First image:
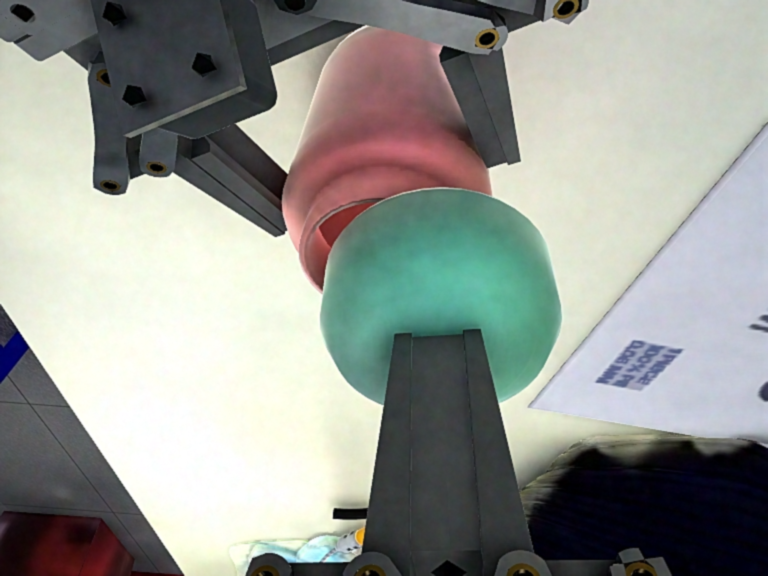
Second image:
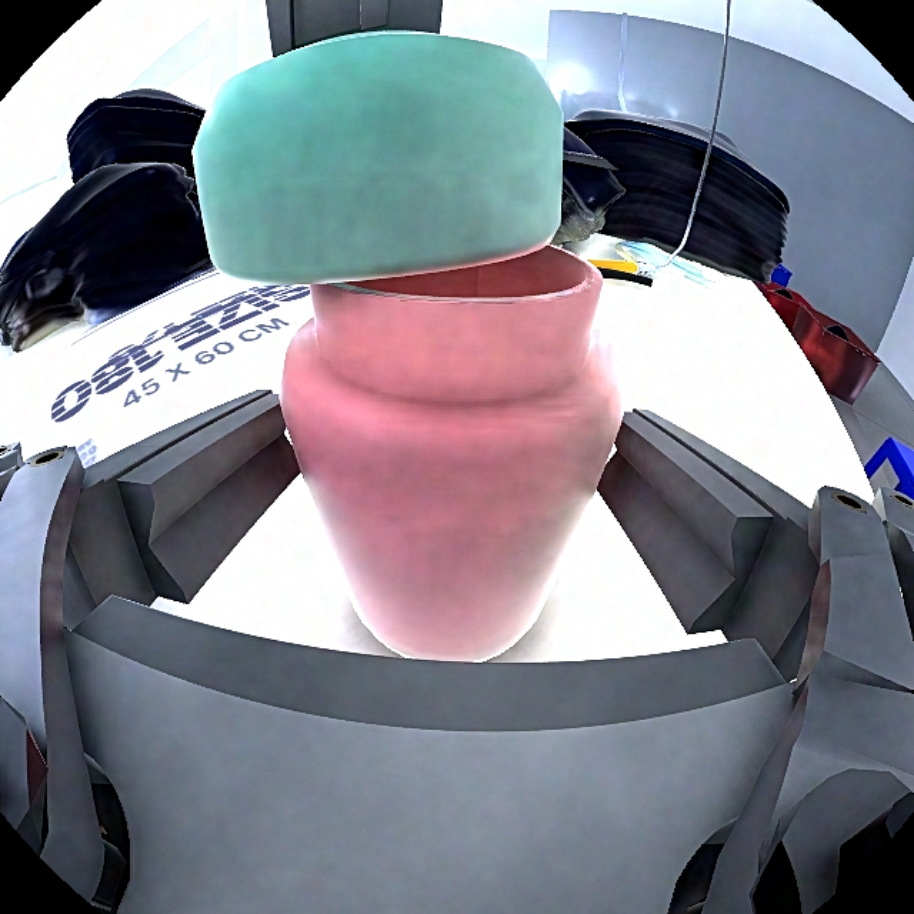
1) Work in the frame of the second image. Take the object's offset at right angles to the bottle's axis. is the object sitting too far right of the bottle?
no

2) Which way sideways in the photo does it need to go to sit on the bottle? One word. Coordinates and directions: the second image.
right

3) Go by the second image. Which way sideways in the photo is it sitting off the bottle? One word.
left

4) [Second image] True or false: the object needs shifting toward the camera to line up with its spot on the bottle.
True

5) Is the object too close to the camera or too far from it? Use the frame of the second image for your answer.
Too far

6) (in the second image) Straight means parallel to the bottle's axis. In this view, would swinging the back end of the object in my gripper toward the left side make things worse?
Yes

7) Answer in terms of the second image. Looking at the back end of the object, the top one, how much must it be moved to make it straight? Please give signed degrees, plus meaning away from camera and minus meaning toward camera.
+3.1°
